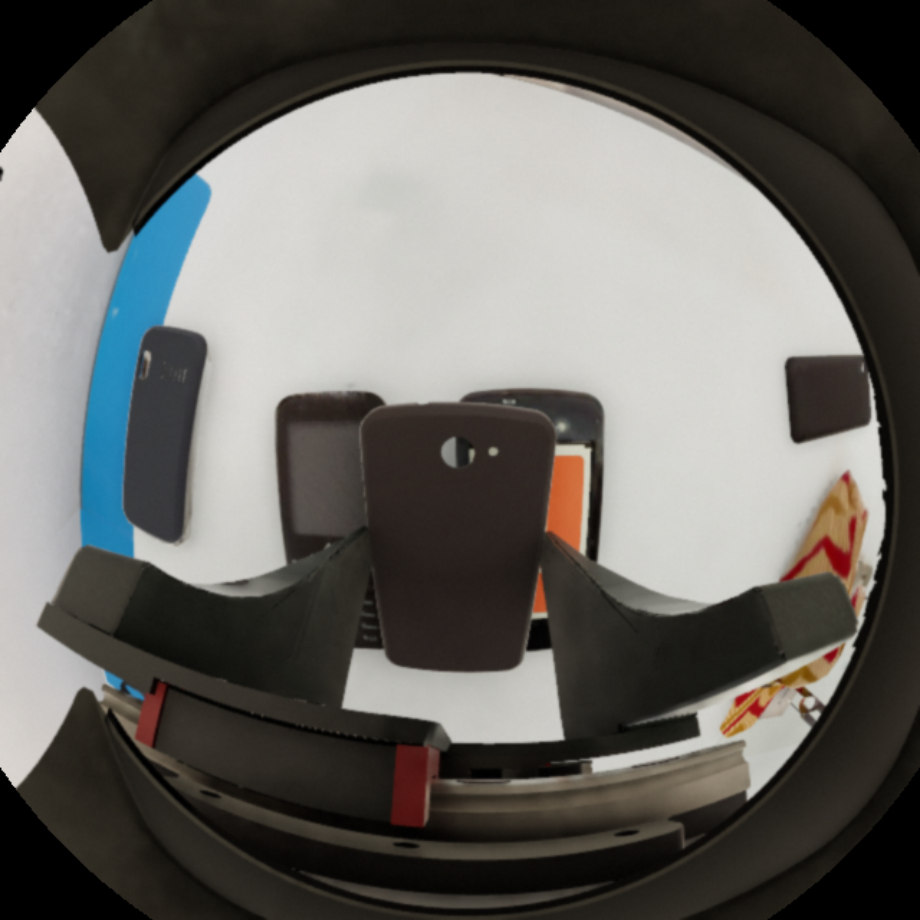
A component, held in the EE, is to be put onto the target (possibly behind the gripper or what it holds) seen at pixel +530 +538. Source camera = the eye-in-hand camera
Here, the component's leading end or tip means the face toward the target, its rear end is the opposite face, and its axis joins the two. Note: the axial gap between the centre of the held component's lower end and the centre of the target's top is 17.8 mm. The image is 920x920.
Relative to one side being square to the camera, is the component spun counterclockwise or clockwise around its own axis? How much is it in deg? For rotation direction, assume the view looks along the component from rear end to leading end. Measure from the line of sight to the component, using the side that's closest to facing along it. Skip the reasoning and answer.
2° counterclockwise
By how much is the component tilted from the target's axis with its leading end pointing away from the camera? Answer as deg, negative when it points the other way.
-12
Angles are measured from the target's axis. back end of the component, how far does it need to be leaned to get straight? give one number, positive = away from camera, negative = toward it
-12°
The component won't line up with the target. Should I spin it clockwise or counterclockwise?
Spin it 2° counterclockwise.
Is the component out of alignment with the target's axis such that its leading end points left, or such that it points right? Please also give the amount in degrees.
4° right
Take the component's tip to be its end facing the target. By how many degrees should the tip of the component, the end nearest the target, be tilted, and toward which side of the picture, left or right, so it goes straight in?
4° to the left
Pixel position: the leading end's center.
(455, 563)
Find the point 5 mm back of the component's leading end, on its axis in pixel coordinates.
(455, 570)
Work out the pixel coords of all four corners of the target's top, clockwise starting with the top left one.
(468, 442), (592, 441), (580, 616), (470, 622)
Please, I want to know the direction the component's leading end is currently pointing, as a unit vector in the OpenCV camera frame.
[0.03, -0.35, 0.94]
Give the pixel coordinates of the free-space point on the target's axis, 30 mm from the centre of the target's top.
(543, 563)
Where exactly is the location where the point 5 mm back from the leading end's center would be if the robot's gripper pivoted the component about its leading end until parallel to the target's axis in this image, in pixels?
(455, 568)
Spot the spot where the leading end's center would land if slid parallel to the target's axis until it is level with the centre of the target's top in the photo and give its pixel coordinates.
(456, 548)
